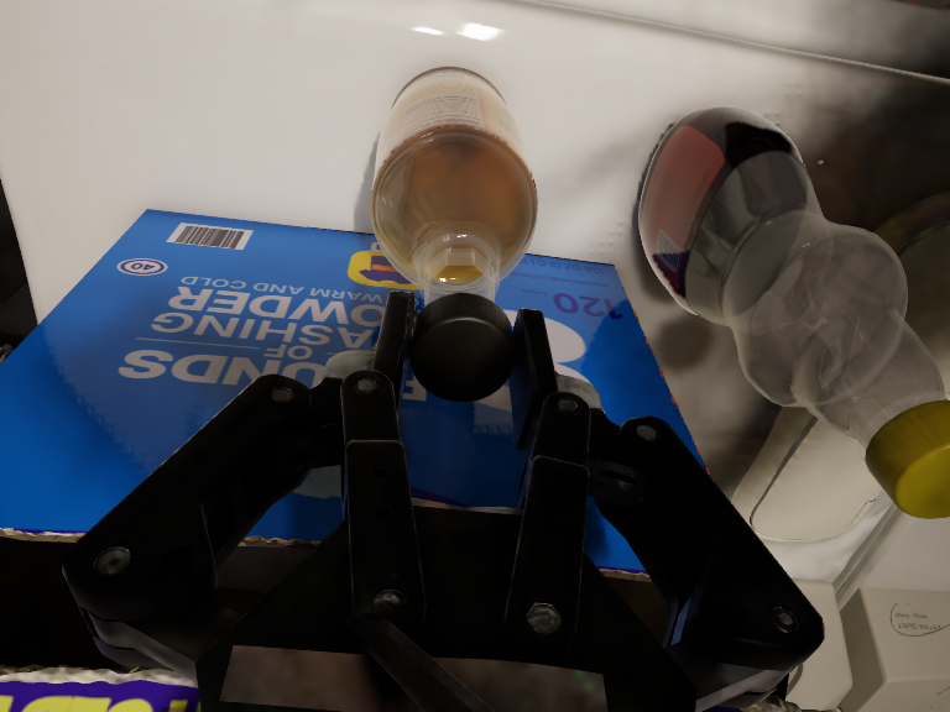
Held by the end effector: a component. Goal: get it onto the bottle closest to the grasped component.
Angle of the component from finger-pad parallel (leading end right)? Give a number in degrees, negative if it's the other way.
-1
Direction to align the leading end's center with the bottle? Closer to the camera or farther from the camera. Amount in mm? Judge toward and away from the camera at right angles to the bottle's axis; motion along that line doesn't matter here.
0.1 mm closer
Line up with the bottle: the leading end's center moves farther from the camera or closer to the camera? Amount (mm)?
0.1 mm closer
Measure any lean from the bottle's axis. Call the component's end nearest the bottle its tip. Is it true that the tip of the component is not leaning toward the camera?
Yes
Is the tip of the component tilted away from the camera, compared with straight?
Yes
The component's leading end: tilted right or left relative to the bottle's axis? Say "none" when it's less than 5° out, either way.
none
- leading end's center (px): (461, 338)
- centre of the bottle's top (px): (460, 293)
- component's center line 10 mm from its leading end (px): (462, 355)
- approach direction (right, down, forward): [-0.05, -0.57, 0.82]
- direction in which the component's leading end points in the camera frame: [-0.04, -0.52, 0.85]
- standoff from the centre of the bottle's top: 26.4 mm
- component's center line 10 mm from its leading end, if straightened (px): (462, 357)
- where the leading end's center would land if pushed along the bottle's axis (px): (459, 293)
